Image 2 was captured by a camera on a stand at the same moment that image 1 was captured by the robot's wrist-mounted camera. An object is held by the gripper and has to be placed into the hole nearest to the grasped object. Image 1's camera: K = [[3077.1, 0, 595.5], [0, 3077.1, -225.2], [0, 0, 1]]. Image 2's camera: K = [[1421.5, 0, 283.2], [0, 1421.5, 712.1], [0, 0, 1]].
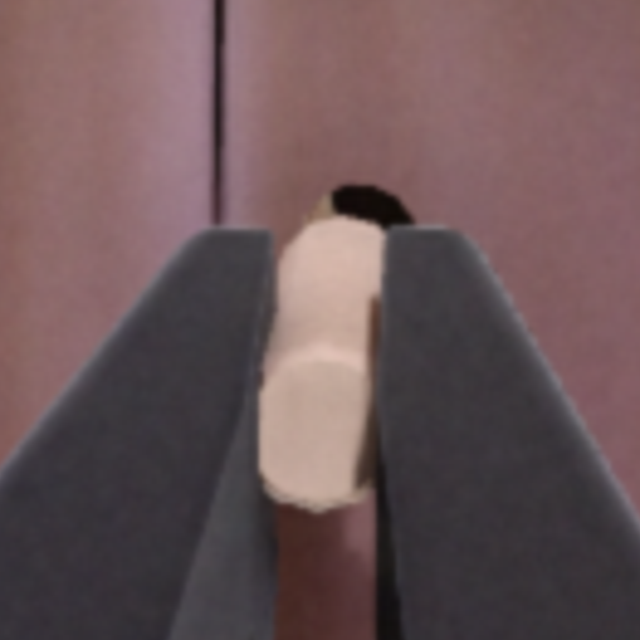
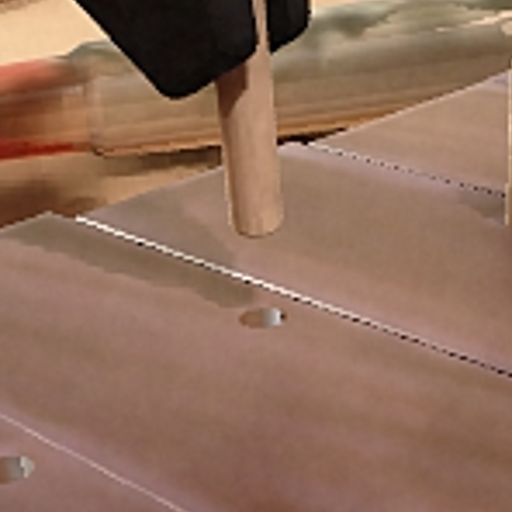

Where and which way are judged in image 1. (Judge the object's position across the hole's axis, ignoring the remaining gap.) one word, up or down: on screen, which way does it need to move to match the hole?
down
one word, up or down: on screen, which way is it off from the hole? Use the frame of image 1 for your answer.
up
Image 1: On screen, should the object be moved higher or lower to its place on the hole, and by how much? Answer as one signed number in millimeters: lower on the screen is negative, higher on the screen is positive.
-0.7 mm
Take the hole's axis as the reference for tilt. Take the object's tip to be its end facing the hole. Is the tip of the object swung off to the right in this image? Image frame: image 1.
No.
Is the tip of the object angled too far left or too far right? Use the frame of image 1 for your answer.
Too far left
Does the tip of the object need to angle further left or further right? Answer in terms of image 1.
Further right
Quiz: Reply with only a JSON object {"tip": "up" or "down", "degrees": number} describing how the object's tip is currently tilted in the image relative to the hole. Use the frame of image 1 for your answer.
{"tip": "down", "degrees": 4}
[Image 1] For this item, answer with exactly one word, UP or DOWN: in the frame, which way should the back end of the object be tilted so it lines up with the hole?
DOWN
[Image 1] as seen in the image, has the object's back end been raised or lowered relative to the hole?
it's been raised.
